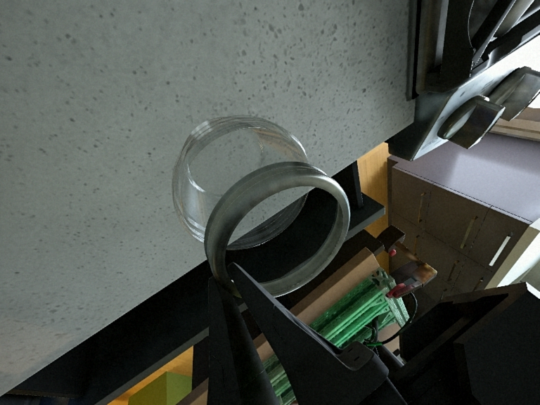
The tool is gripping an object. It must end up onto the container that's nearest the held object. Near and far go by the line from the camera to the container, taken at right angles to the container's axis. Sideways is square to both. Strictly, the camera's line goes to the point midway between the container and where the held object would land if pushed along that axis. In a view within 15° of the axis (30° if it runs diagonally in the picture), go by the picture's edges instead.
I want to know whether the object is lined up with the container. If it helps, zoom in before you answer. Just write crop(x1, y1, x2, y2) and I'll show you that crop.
crop(80, 50, 410, 380)
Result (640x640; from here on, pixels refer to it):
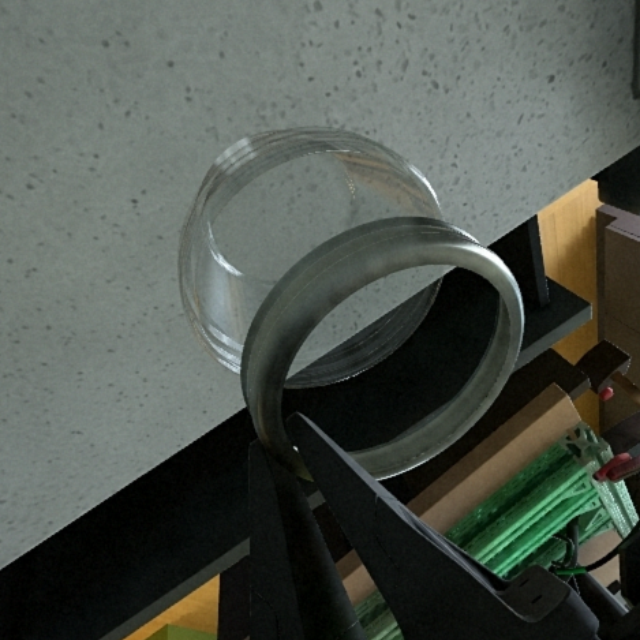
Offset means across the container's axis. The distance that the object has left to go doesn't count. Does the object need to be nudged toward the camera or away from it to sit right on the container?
Toward it
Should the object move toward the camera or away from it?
toward
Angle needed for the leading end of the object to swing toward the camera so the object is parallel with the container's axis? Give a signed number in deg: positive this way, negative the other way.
2
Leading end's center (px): (385,351)
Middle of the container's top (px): (333,285)
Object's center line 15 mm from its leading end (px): (407,380)
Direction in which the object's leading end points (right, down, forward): [-0.40, -0.46, 0.79]
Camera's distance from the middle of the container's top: 12.0 cm
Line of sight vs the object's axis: 45°
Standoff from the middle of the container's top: 10.8 mm
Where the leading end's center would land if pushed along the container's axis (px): (371,332)
